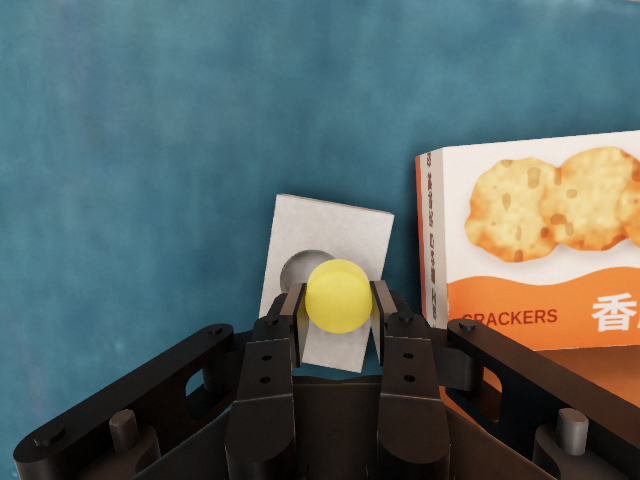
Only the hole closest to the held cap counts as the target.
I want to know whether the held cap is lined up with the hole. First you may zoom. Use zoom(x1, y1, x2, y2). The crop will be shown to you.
zoom(190, 170, 380, 360)
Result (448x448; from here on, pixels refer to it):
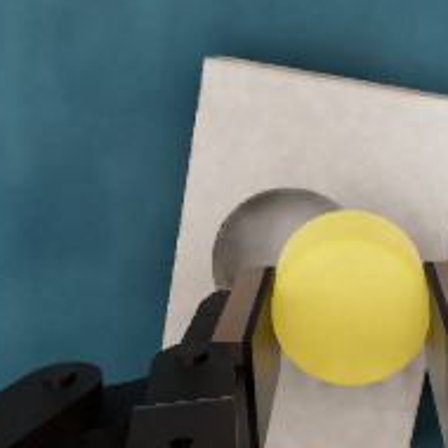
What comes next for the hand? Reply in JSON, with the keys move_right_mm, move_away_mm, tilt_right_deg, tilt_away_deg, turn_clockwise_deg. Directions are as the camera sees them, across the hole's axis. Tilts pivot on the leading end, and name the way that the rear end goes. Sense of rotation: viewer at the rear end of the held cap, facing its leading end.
{"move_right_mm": -13.3, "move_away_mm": 1.7, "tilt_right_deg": -1, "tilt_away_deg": -3, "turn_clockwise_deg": 0}
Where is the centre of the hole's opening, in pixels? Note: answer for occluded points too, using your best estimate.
(289, 264)
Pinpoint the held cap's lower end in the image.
(349, 280)
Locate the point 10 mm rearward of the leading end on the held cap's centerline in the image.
(350, 299)
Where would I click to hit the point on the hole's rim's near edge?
(297, 187)
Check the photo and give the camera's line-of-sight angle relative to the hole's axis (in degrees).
18
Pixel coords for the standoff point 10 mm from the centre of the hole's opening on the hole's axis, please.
(286, 278)
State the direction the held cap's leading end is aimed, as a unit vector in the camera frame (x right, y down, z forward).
[0.04, -0.23, 0.97]
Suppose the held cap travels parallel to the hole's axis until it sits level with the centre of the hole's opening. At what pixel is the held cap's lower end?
(349, 264)
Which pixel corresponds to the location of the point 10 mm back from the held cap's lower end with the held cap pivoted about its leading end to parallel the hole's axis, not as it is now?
(349, 296)
